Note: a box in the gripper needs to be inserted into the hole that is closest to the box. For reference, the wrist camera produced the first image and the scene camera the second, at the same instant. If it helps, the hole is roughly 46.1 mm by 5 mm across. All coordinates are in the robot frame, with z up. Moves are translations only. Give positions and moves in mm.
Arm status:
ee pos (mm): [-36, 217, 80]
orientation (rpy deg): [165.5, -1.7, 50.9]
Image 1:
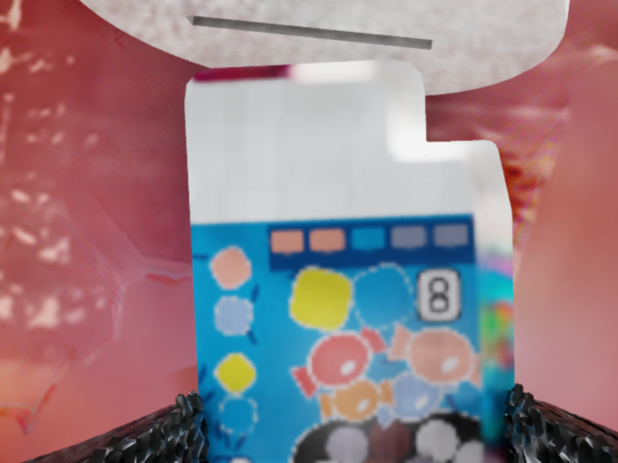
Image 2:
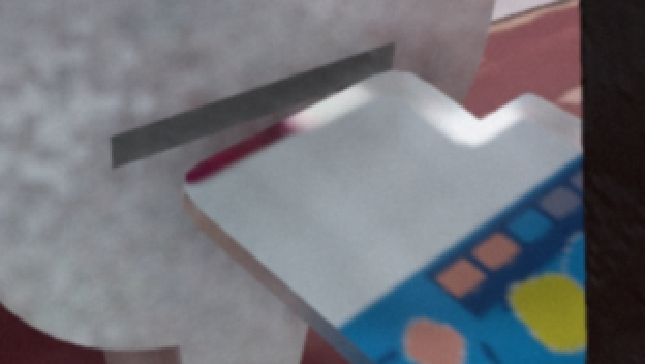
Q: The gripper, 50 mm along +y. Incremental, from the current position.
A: [0, 50, 0]
